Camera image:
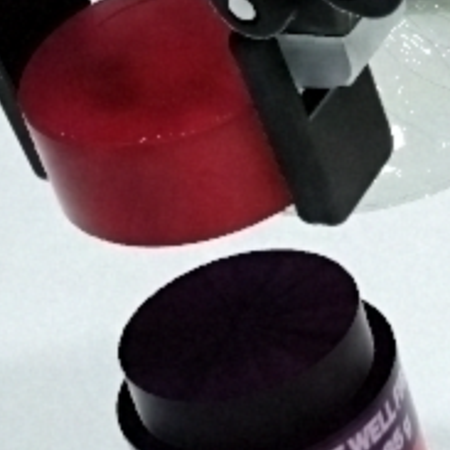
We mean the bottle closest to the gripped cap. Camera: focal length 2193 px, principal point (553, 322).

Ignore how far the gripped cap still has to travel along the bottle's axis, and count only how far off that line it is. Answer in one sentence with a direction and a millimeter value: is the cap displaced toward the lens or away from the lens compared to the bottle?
It is displaced 1.4 mm away from the lens.

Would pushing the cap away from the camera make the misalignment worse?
Yes

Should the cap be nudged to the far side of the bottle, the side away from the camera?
No

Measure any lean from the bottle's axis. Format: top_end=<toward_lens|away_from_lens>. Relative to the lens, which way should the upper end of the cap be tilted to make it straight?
top_end=away_from_lens

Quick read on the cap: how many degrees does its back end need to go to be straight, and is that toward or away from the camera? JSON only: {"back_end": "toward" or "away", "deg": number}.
{"back_end": "away", "deg": 3}

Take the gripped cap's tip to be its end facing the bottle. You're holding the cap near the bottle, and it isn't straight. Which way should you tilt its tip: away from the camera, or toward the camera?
toward

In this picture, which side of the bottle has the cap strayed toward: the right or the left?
It has strayed toward the right.
